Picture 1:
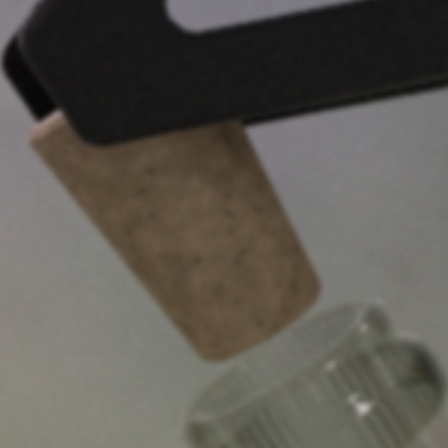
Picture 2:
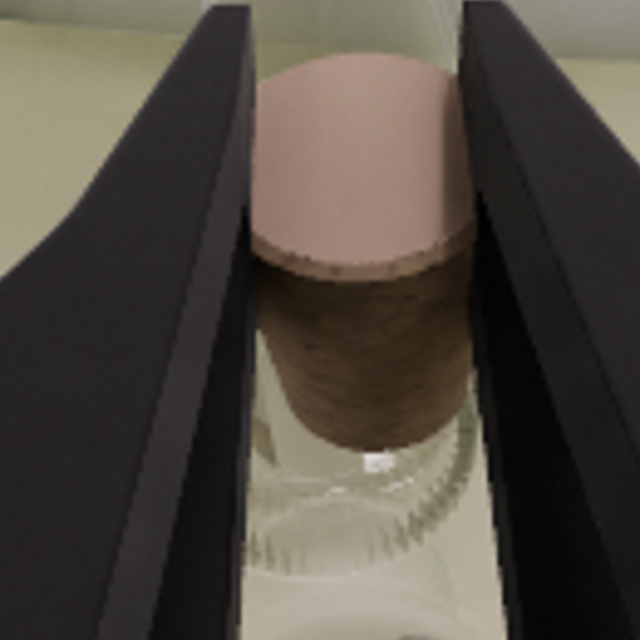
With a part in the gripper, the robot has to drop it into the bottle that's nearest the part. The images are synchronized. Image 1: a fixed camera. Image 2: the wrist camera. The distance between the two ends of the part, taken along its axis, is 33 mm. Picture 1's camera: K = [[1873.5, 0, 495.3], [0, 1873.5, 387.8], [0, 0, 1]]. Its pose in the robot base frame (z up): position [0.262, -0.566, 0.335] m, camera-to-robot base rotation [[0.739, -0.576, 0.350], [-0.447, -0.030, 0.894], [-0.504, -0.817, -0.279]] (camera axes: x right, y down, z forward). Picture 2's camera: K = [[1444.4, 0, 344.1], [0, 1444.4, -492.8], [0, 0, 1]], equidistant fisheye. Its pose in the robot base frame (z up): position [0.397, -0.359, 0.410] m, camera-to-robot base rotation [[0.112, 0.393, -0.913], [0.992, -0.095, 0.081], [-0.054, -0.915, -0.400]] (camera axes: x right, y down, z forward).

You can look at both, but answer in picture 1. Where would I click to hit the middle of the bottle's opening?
x=276, y=359

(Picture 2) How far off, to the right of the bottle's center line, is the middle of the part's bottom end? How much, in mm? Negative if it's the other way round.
6.3

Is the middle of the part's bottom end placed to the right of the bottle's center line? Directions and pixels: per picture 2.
Yes

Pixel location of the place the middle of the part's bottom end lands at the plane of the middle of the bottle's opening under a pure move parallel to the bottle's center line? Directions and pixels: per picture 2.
x=377, y=393

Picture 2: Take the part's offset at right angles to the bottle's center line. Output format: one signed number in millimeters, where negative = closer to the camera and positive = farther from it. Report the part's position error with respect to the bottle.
-2.7

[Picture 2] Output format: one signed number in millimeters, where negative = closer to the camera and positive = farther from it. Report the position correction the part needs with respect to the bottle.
2.7

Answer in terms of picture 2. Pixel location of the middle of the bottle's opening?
x=306, y=376

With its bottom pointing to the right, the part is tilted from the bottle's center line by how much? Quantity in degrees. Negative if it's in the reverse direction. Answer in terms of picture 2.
0

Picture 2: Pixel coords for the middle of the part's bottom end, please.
x=376, y=379

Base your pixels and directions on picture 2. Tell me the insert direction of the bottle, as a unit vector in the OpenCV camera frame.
[0.05, 0.91, 0.40]

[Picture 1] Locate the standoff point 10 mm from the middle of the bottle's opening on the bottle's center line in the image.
x=229, y=287

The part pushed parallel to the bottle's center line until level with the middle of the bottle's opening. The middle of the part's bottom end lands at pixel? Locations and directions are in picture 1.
x=276, y=344

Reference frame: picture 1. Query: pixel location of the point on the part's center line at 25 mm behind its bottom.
x=150, y=146

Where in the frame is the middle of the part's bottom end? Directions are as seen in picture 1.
x=265, y=327

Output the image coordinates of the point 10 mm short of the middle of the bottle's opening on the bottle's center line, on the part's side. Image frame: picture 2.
x=297, y=319

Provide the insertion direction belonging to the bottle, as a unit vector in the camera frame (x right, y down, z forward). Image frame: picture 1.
[0.50, 0.82, 0.28]

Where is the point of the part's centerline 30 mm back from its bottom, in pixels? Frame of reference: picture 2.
x=361, y=180

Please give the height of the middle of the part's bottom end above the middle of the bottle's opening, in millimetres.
2.6 mm
